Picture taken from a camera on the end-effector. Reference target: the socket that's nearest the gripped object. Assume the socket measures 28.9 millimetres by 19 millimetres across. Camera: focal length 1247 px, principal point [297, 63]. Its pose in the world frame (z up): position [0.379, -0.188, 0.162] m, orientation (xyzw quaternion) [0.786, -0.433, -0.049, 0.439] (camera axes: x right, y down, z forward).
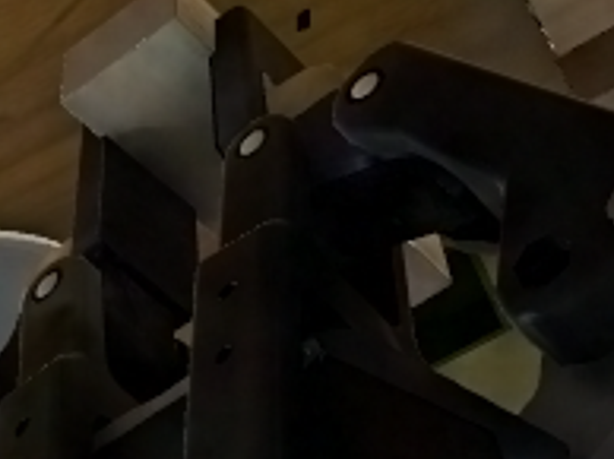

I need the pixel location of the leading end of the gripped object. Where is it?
[392, 289]
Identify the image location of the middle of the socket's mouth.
[417, 319]
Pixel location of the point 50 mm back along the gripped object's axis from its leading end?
[222, 132]
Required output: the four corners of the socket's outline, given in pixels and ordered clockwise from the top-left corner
[337, 312], [464, 244], [503, 327], [369, 396]
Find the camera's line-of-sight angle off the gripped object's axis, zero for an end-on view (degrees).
50°
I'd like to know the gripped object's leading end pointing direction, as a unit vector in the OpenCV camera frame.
[0.61, 0.62, 0.50]
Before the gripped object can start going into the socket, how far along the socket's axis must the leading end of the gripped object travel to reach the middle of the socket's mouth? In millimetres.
11.0 mm
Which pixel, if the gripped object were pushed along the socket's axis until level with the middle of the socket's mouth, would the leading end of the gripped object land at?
[413, 307]
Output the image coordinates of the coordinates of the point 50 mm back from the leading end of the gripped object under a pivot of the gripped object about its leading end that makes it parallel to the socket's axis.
[274, 185]
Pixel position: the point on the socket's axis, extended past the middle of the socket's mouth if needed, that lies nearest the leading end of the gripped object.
[396, 301]
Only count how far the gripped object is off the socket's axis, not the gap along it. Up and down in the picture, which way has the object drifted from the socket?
Up
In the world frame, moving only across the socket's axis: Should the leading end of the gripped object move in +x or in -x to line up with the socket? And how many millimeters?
-x, 0.1 mm
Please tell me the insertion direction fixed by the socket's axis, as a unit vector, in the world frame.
[-0.38, -0.92, 0.00]
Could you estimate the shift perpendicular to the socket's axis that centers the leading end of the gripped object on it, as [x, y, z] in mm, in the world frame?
[-0.1, 0.1, 2.6]
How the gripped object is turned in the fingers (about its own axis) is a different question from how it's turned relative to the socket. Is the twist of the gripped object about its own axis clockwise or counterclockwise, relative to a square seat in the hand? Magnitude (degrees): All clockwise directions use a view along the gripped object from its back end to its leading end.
clockwise, 2°
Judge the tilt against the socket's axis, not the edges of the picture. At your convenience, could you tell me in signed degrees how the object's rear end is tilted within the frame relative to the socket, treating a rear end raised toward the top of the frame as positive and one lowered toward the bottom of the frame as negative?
+16°
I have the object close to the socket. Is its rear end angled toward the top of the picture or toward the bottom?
Top
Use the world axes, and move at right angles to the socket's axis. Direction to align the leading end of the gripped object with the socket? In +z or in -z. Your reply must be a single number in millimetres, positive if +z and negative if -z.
2.6
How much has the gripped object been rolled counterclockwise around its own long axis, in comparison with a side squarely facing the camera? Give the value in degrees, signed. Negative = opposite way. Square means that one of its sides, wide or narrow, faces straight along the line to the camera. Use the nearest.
-24
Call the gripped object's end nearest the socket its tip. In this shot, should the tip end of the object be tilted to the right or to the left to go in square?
It should be tilted to the left.
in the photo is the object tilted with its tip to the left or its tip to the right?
right
